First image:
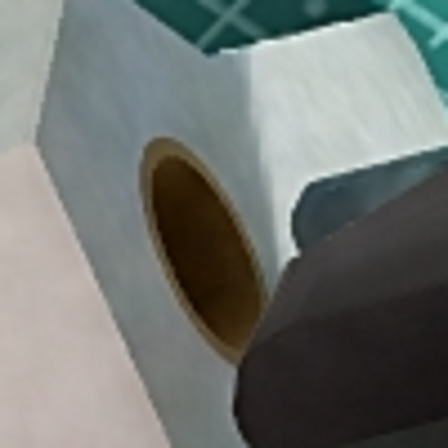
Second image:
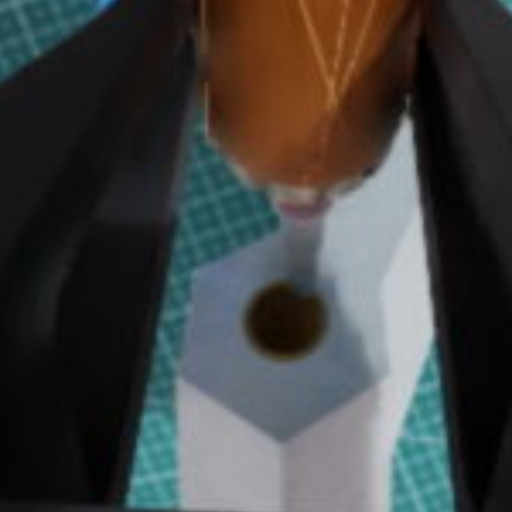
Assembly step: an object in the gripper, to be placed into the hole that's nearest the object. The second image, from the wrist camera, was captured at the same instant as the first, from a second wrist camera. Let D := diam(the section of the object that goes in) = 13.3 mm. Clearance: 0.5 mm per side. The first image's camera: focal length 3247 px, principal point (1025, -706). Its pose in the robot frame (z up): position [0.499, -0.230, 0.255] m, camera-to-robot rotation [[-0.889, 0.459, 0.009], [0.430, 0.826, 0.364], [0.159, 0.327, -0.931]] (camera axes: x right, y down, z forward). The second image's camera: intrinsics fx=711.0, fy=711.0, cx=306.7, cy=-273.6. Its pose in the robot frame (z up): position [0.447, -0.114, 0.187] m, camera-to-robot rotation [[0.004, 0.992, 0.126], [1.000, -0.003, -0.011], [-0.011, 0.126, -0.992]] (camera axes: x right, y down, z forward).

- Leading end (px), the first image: (312, 229)
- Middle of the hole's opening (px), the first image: (207, 252)
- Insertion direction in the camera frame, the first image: [-0.89, 0.46, 0.01]
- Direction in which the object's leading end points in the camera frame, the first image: [-0.89, 0.30, 0.33]
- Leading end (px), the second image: (302, 281)
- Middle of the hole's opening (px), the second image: (285, 318)
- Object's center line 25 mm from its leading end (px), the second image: (303, 209)
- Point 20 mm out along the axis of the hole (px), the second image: (284, 225)
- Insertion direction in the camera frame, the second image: [0.00, 0.99, 0.13]
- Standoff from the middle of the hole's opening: 0.006 m
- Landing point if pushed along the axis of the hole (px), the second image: (302, 308)
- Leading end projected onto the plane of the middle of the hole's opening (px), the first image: (235, 268)

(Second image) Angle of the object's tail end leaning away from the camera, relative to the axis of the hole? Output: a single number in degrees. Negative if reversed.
-21

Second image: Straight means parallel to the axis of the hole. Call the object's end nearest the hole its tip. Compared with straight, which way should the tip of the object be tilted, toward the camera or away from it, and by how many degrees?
Toward the camera, 21°

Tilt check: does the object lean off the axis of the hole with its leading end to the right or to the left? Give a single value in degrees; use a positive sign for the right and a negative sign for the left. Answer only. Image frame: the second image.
0

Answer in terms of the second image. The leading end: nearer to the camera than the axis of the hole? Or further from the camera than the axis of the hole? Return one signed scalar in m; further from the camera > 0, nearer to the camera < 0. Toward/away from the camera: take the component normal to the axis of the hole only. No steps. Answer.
0.002

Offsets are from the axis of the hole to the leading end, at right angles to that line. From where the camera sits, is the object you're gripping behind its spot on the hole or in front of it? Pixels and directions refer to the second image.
Behind

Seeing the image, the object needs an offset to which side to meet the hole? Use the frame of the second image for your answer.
The left

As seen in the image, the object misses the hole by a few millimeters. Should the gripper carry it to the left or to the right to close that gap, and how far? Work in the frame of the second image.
To the left, 3 mm

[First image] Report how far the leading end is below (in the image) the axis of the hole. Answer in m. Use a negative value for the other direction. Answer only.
0.002

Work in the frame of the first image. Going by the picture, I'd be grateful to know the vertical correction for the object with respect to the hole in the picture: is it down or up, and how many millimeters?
Up, 2 mm
